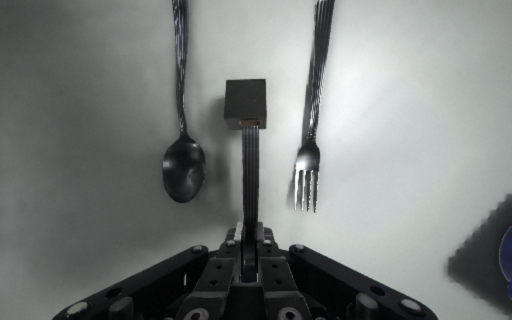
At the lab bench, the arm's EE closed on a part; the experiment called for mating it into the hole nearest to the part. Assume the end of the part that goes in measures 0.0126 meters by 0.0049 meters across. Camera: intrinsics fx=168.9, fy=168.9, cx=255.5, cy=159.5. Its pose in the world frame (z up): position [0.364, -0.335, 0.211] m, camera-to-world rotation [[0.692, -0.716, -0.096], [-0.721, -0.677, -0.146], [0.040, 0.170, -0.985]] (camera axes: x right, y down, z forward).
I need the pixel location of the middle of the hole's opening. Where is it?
x=250, y=123
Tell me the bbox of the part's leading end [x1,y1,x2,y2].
[242, 125, 258, 125]
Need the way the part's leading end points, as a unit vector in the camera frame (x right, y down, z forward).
[0.01, -0.96, -0.27]
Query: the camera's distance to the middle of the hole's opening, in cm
12.5 cm
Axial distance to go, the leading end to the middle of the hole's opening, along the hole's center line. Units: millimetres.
2.0 mm
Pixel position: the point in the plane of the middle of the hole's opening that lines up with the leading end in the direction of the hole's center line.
x=250, y=123
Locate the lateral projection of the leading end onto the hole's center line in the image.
x=250, y=125
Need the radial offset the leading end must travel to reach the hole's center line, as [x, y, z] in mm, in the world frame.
[-0.2, 0.1, -0.1]
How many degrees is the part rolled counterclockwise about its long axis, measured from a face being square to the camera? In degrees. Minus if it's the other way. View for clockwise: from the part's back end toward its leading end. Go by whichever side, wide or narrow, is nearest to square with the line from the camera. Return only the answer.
-4
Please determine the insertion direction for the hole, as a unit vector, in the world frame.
[0.64, 0.60, -0.48]
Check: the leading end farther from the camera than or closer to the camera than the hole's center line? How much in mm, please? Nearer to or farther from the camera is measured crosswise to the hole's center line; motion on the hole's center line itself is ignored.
0.1 mm closer
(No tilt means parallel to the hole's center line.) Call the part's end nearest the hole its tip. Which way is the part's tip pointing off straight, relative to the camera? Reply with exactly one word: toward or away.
toward
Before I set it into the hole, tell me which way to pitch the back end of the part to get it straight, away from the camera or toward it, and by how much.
Toward the camera by 35°
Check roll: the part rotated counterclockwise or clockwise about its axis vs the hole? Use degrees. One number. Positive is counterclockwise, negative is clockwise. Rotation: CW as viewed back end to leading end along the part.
-8
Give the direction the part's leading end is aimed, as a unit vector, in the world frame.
[0.72, 0.69, 0.10]
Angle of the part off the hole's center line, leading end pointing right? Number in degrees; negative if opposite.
-1
